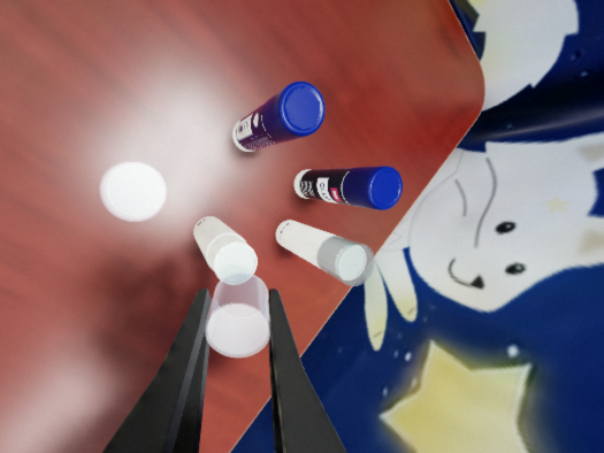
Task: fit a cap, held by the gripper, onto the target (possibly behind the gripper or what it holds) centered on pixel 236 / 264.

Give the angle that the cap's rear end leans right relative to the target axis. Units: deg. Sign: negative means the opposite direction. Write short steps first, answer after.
Leading end at (241, 296)
20 mm back along its center line: (238, 324)
If it were straight, that would be at (254, 316)
The difference has a component of 15.5 px left
At about 2.49 px/mm, that's 15.5 / 2.49 = 6.2 mm
Its rear end leans asin(6.2 / 20) = 18° that way, so its leading end points right
Answer: -18

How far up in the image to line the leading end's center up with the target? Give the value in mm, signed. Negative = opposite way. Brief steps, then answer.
Leading end at (241, 296), target at (236, 264)
Gap along the axis ≈ 13.8 mm
Pushed straight on, it lands at (234, 285)
Its miss has a component of 20.9 px down in the image
Scale that way ≈ 1.89 px/mm
Offset = 20.9 / 1.89 = 11.1 mm
Answer: 11.1

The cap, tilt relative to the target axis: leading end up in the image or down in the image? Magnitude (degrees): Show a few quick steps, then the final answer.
Leading end at (241, 296)
20 mm back along its center line: (238, 324)
If it were straight, that would be at (254, 316)
The difference has a component of 6.1 px down in the image
At about 2.35 px/mm, that's 6.1 / 2.35 = 2.6 mm
Its rear end leans asin(2.6 / 20) = 7° that way, so its leading end points up in the image
Answer: 7° up
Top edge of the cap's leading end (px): (240, 271)
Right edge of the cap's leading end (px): (268, 296)
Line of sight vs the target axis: 22°
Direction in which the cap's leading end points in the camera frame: [-0.02, -0.30, 0.95]
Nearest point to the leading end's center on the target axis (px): (243, 273)
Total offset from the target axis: 11.1 mm
